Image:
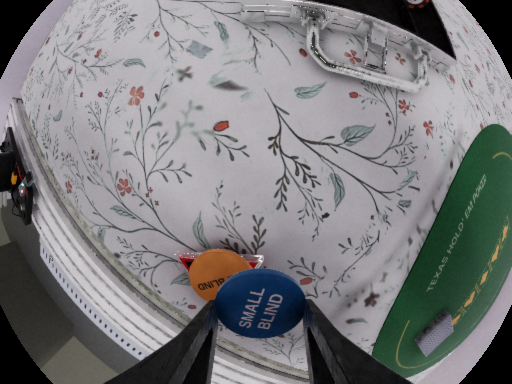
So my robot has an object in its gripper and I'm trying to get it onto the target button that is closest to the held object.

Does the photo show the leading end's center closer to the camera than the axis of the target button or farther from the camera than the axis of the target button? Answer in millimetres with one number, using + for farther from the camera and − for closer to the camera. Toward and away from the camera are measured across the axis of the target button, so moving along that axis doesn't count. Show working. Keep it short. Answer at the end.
Leading end at [260, 304], target button at [220, 282]
Gap along the axis ≈ 30.2 mm
Pushed straight on, it lands at [261, 276]
Its miss has a component of 14.0 px closer to the camera
Scale that way ≈ 1.14 px/mm
Offset = 14.0 / 1.14 = 12.3 mm
Answer: -12.3
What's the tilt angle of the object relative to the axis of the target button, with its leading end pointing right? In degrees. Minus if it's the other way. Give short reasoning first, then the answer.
Leading end at [260, 304]
10 mm back along its center line: [260, 316]
If it were straight, that would be at [259, 316]
The difference has a component of 0.4 px right
At about 1.96 px/mm, that's 0.4 / 1.96 = 0.2 mm
Its rear end leans asin(0.2 / 10) = 1° that way, so its leading end points left
Answer: -1
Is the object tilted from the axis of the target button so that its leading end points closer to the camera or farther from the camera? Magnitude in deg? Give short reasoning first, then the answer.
If it were straight, the object would be seen about 41° from end-on
It's seen about 40° from end-on
Its rear end leans 41 - 40 = 1° closer to the camera, so its leading end points farther from the camera
Answer: farther, 1°
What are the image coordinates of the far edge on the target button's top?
[217, 306]
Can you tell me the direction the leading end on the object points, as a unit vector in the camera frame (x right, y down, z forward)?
[0.02, -0.12, 0.99]
